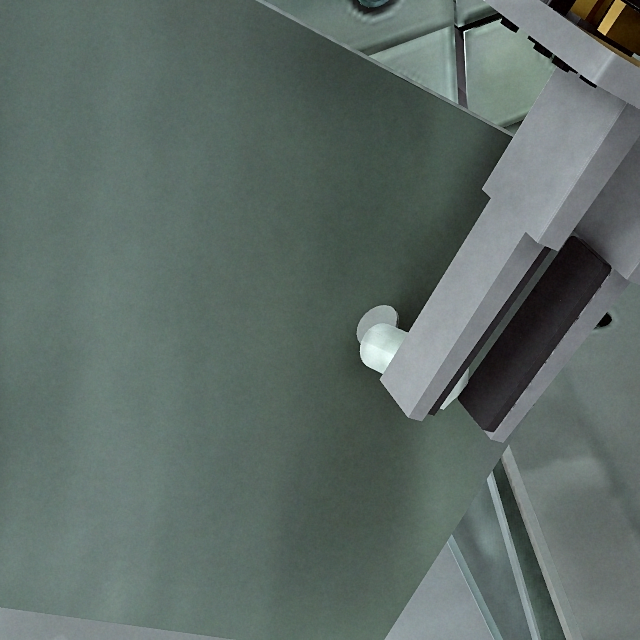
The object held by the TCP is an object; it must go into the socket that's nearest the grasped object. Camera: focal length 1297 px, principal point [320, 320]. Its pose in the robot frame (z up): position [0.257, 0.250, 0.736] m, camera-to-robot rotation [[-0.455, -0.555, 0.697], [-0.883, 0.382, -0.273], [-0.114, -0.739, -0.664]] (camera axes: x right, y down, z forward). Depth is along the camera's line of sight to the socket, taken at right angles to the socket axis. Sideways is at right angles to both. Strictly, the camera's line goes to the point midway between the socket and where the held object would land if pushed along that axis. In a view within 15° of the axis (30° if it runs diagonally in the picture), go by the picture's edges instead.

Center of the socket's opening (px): [377, 326]
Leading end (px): [377, 345]
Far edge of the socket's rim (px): [390, 338]
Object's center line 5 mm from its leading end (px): [390, 350]
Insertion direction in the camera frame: [-0.46, -0.47, 0.75]
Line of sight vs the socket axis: 43°
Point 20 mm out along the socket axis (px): [421, 369]
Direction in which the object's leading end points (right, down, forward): [-0.56, -0.25, 0.79]
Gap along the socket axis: 2.1 mm
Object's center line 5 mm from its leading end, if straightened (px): [387, 355]
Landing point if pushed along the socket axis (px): [372, 340]
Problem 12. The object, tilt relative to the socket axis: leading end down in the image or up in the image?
Down
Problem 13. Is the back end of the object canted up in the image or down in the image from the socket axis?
Up
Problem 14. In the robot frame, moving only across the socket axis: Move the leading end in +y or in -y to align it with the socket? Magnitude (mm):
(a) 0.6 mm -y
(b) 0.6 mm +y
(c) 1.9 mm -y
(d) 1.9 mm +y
c
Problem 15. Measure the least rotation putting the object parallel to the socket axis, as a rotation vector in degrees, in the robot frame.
[-1, -11, -9]
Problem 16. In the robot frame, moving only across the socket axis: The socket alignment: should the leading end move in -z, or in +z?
+z
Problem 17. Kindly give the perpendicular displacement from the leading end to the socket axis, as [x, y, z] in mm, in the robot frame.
[0.4, -1.9, 3.3]
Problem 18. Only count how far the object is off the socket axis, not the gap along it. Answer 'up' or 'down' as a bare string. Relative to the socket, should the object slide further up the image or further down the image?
up
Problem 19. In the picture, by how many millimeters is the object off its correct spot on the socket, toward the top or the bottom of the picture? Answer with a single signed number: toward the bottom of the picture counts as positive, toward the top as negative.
+3.2 mm
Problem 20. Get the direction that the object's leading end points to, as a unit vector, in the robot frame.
[0.94, 0.18, -0.28]
